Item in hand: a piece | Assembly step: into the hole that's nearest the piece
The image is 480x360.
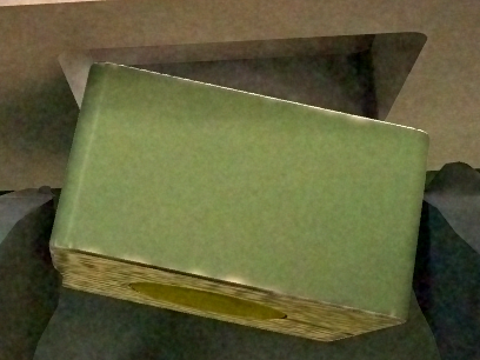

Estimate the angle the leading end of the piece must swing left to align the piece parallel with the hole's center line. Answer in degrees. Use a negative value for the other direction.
13.5
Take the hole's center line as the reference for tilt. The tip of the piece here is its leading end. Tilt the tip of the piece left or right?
Left
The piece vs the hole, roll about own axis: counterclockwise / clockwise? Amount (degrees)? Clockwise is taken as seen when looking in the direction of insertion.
clockwise, 7.5°
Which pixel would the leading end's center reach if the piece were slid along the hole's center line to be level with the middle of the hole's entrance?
(236, 98)
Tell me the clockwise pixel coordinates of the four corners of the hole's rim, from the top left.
(54, 51), (433, 30), (377, 133), (96, 147)
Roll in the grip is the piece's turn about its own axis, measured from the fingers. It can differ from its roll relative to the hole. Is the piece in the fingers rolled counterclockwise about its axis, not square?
no
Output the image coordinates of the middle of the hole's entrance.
(238, 98)
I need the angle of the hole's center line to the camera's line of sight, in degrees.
72.1°
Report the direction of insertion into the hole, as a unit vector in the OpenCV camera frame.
[-0.03, -0.95, 0.31]
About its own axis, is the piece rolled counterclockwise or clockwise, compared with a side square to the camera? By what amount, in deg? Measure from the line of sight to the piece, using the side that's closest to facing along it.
clockwise, 5.8°
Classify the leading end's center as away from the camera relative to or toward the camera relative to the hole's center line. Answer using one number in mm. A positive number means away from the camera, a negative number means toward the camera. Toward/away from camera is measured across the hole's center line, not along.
-0.1
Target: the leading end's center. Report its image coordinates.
(238, 136)
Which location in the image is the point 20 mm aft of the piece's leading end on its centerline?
(209, 296)
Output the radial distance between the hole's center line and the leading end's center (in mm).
0.3 mm
